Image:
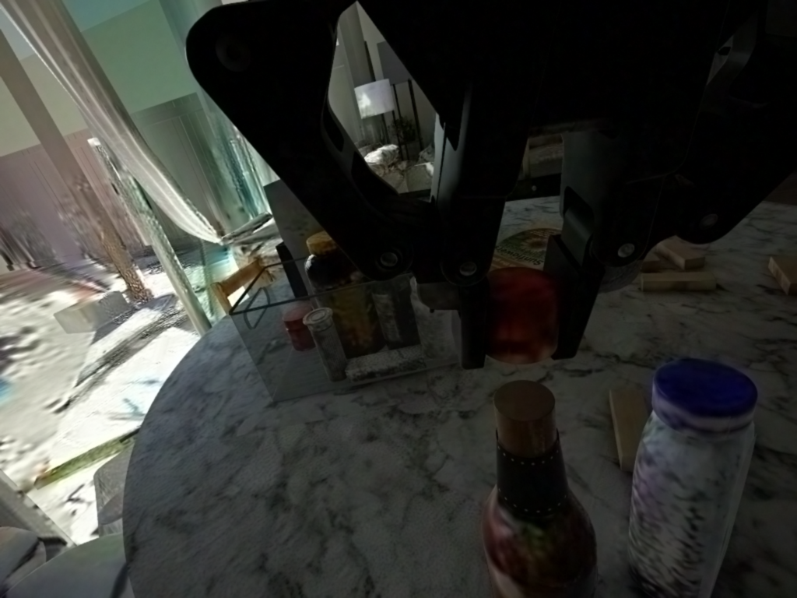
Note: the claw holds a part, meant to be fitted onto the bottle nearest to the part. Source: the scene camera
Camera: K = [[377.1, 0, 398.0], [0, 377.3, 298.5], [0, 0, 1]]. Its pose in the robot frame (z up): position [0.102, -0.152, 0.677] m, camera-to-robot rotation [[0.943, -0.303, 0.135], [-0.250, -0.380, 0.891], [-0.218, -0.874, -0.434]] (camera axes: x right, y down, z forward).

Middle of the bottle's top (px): x=523, y=399
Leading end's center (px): x=515, y=339
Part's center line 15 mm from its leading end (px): x=517, y=300
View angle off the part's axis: 54°
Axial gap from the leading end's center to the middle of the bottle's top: 26 mm
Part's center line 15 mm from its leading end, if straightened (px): x=511, y=299
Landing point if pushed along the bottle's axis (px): x=521, y=399
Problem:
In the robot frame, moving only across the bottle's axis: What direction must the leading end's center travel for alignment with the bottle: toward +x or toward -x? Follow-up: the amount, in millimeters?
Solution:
1 mm +x
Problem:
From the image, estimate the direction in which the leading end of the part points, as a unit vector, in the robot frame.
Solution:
[-0.09, 0.07, -0.99]
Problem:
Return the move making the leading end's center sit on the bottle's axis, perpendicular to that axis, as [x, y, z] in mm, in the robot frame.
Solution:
[0.5, -0.1, 0.0]
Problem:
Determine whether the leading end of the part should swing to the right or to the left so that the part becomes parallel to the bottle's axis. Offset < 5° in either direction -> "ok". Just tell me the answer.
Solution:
Right
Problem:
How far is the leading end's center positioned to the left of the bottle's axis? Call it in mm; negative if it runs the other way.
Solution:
1
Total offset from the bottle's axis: 1 mm
